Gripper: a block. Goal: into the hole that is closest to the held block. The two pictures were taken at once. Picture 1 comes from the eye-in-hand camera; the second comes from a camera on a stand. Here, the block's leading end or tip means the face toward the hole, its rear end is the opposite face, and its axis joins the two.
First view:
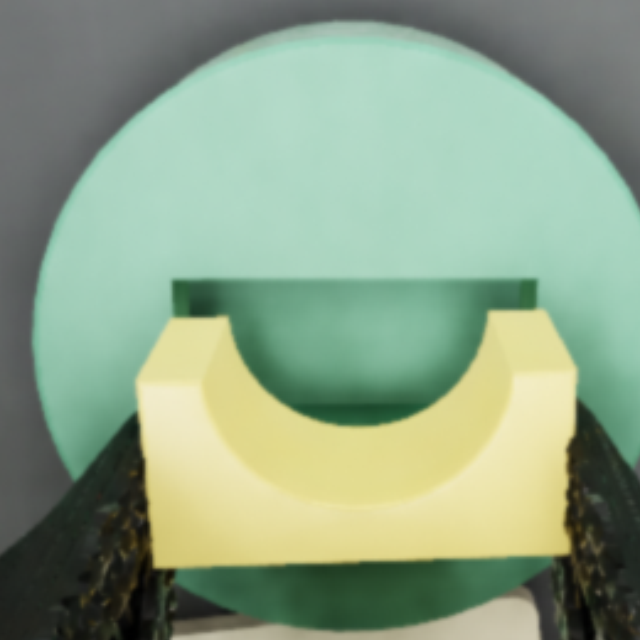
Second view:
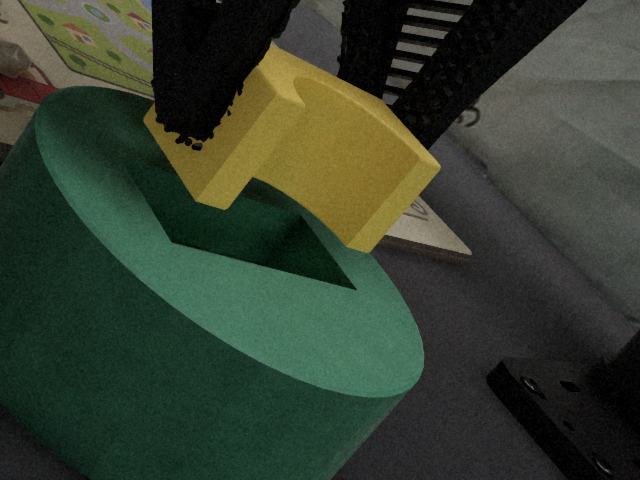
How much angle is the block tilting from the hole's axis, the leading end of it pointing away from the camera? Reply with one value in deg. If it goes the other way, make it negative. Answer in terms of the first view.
1.0
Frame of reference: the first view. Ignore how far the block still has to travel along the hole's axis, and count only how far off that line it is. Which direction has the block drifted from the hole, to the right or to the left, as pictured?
It has drifted to the right.
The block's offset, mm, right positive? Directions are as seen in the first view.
0.6 mm
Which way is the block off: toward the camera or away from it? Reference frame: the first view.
Away from the camera, 2.0 mm.
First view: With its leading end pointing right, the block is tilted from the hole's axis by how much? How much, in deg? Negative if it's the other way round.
0.7
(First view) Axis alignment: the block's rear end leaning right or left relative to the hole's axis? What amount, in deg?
left, 0.7 deg
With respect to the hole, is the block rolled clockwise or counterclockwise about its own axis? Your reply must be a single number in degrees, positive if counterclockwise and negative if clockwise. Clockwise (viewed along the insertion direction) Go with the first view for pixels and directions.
1.5
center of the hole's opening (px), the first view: (356, 363)
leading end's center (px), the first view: (361, 394)
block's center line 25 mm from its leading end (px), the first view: (361, 461)
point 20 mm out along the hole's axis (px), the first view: (357, 411)
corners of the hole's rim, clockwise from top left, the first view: (171, 279), (538, 278), (529, 441), (180, 445)
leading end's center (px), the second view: (260, 192)
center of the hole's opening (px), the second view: (244, 227)
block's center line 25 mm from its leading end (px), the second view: (326, 108)
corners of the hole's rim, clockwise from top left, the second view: (119, 156), (301, 215), (357, 290), (171, 242)
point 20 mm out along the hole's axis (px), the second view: (294, 160)
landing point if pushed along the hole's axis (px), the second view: (239, 221)
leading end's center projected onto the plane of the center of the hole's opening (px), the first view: (360, 374)
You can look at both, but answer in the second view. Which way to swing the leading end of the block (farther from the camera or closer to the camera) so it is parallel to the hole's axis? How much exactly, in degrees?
closer, 0.2 deg
